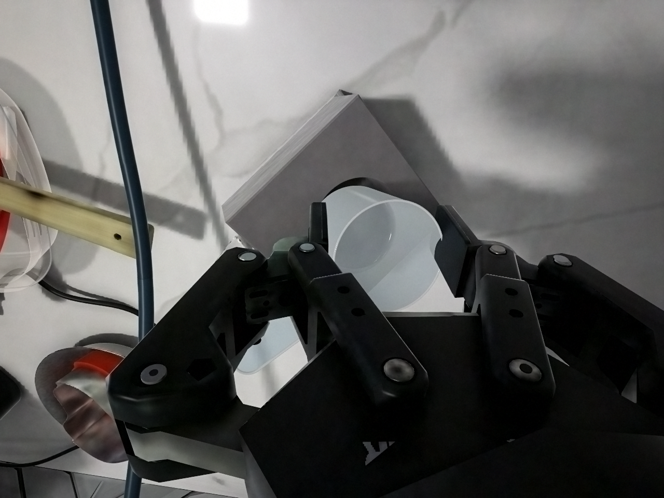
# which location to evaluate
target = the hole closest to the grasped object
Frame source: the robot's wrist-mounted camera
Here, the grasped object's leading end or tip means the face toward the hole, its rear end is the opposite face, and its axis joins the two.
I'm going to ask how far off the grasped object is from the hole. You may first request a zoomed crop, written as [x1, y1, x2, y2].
[280, 130, 450, 300]
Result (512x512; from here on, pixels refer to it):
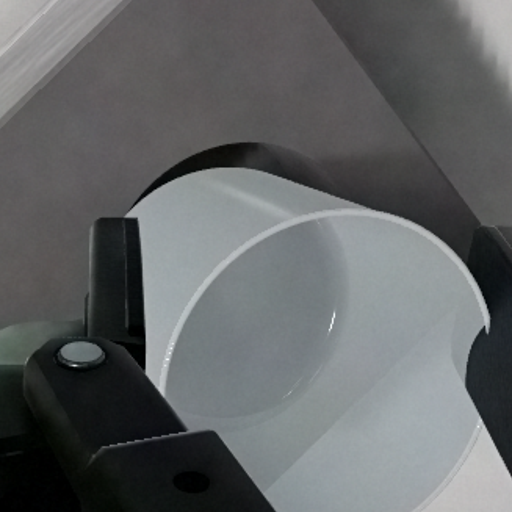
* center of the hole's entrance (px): [240, 284]
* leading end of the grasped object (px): [217, 301]
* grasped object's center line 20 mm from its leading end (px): [259, 333]
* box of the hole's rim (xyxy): [103, 142, 368, 417]
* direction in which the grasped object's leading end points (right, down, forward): [-0.27, -0.29, 0.92]
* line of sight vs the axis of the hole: 26 deg
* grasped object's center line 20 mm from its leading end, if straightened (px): [262, 336]
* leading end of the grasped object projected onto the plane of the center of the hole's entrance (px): [214, 299]
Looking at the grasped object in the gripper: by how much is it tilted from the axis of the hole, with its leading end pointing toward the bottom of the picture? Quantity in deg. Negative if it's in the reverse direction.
1
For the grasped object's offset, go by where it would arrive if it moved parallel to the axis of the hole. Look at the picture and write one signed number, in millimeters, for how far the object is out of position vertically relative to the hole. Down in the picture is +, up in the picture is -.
+2.1 mm
